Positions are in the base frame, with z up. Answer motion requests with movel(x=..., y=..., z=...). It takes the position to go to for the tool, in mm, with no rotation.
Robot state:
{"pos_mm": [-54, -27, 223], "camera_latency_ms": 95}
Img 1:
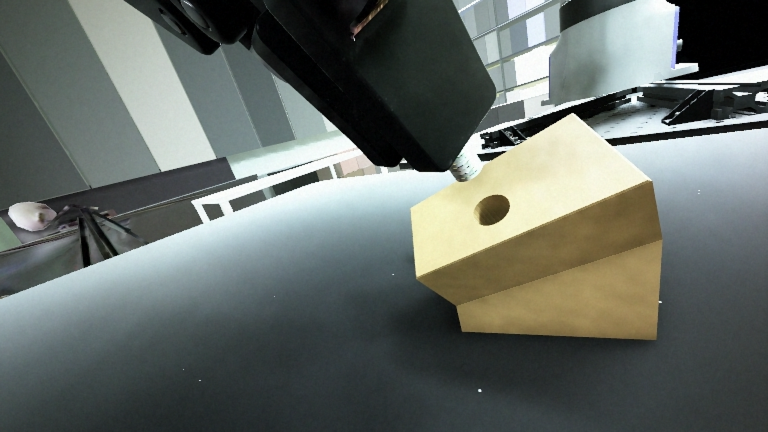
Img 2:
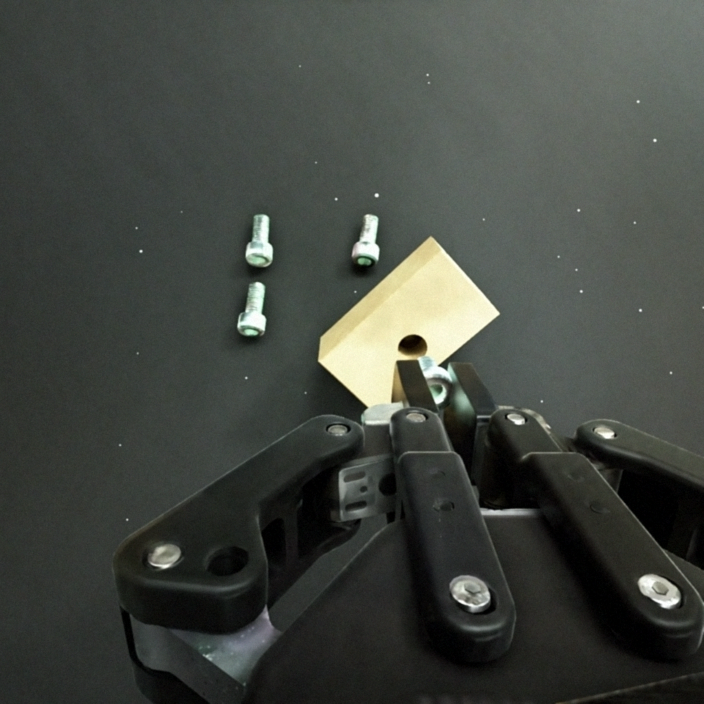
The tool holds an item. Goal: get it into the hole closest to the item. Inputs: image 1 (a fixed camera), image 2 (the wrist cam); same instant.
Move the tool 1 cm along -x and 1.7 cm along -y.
movel(x=-64, y=-44, z=223)
